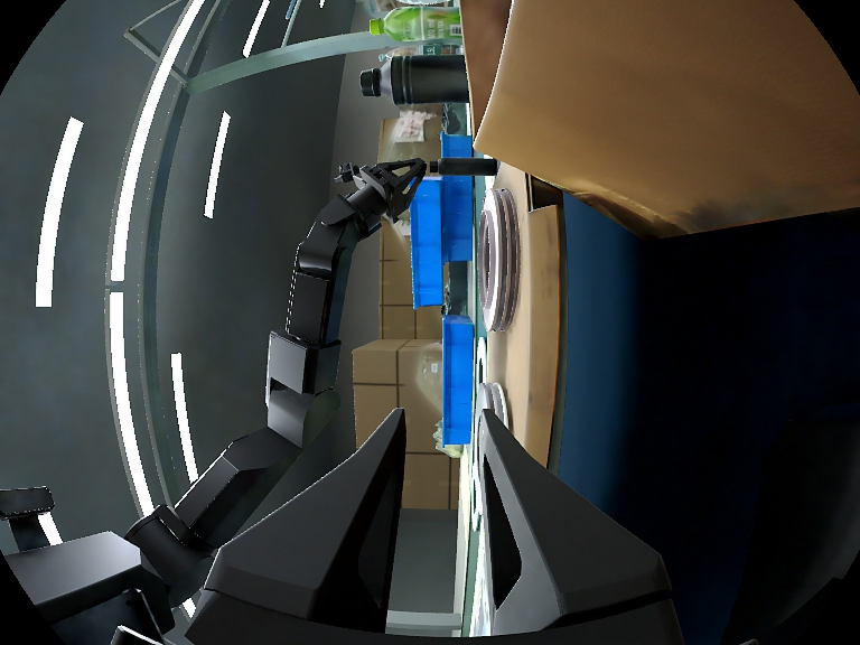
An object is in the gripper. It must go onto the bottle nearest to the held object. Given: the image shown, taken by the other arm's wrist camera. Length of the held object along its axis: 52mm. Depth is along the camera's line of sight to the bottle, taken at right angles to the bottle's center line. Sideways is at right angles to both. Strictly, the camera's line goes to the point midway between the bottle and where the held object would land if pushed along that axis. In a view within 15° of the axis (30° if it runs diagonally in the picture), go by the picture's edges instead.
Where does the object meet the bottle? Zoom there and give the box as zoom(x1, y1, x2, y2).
zoom(330, 100, 450, 220)
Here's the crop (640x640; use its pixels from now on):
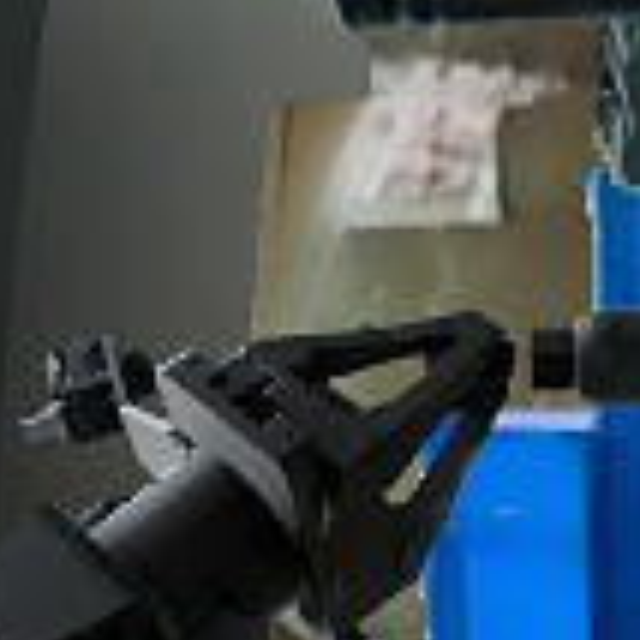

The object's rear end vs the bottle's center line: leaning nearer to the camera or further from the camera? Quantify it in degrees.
further, 21 deg

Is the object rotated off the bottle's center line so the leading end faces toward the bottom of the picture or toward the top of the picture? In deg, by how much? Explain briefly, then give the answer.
Leading end at [498, 369]
50 mm back along its center line: [366, 329]
If it were straight, that would be at [344, 375]
The difference has a component of 45.0 px toward the top of the picture
At about 2.94 px/mm, that's 45.0 / 2.94 = 15.3 mm
Its rear end leans asin(15.3 / 50) = 18° that way, so its leading end points toward the bottom of the picture
So: down, 18 deg
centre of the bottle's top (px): [531, 359]
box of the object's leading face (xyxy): [478, 332, 517, 407]
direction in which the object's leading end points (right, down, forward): [0.88, 0.42, -0.20]
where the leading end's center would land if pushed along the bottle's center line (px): [533, 369]
